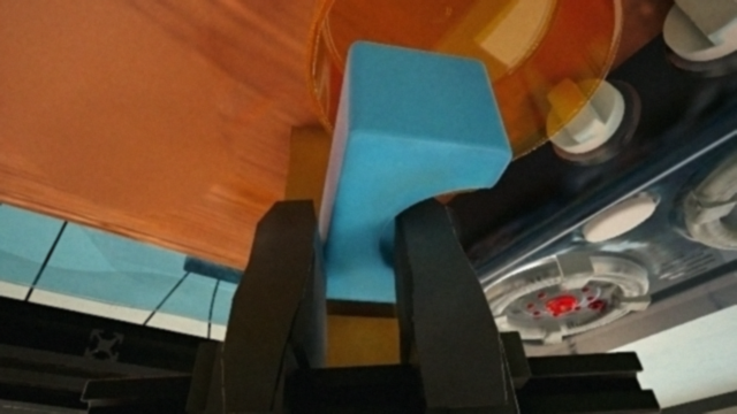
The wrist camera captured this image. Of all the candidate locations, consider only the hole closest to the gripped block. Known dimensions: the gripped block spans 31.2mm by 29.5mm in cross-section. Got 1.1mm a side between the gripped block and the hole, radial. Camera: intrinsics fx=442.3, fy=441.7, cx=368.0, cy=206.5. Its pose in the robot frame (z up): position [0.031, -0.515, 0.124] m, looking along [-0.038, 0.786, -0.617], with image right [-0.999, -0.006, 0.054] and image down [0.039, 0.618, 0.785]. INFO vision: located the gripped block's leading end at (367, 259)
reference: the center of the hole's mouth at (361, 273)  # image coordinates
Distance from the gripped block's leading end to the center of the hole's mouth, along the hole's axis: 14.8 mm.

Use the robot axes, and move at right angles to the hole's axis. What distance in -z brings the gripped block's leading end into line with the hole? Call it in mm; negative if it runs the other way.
3.4

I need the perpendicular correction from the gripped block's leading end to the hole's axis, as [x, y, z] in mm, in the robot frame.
[-1.1, 0.2, -3.4]

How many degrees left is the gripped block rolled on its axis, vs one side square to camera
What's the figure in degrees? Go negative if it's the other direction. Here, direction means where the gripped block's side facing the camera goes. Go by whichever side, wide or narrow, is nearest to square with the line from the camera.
-18

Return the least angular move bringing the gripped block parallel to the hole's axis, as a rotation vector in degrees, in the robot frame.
[0, 0, -1]

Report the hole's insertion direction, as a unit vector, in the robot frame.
[0.20, 0.98, 0.00]

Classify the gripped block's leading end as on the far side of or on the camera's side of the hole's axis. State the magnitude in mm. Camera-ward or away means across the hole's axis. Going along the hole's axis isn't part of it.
camera's side, 3.5 mm

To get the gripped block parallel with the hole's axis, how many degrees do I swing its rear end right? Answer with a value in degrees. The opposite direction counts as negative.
1

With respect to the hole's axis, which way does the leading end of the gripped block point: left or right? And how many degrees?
right, 1 degree
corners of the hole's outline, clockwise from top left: (313, 231), (403, 239), (412, 319), (309, 314)
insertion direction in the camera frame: [-0.21, 0.61, 0.76]
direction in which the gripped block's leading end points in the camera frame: [-0.19, 0.61, 0.77]
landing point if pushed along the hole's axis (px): (358, 282)
